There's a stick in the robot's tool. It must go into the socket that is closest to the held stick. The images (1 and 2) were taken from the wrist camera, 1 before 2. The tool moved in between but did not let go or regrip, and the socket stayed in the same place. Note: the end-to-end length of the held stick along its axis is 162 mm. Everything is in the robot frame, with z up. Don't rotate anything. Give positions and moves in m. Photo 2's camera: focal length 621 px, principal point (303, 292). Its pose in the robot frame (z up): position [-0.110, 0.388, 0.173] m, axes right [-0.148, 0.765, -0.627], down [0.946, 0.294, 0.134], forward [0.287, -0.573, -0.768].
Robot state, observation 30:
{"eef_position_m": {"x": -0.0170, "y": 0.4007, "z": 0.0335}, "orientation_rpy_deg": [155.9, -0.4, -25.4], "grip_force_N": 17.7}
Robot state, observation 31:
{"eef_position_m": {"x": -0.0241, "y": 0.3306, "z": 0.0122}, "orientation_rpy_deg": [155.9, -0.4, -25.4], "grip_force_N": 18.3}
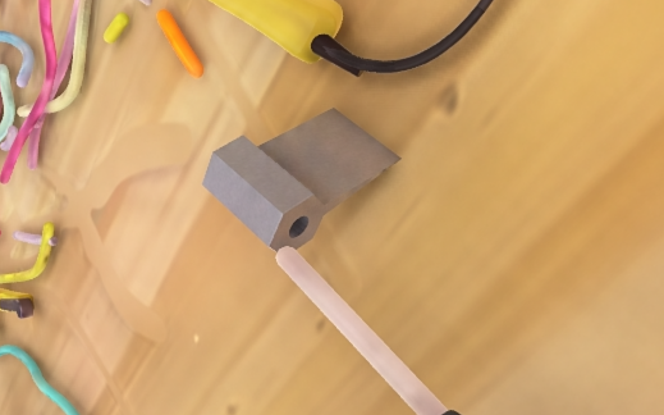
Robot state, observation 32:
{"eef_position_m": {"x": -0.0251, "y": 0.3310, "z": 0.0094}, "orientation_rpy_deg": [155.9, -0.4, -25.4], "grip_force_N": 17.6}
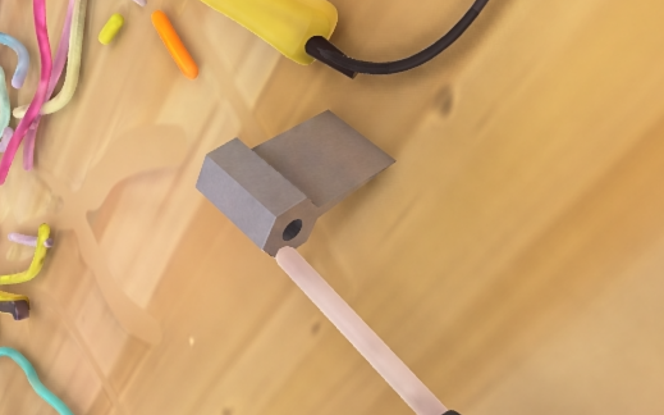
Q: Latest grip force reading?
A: 17.6 N
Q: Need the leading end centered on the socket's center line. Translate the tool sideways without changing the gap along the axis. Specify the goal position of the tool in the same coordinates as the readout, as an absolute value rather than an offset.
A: {"x": -0.0298, "y": 0.3329, "z": 0.0020}
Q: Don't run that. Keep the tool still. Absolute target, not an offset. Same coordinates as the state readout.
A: {"x": -0.0251, "y": 0.3310, "z": 0.0094}
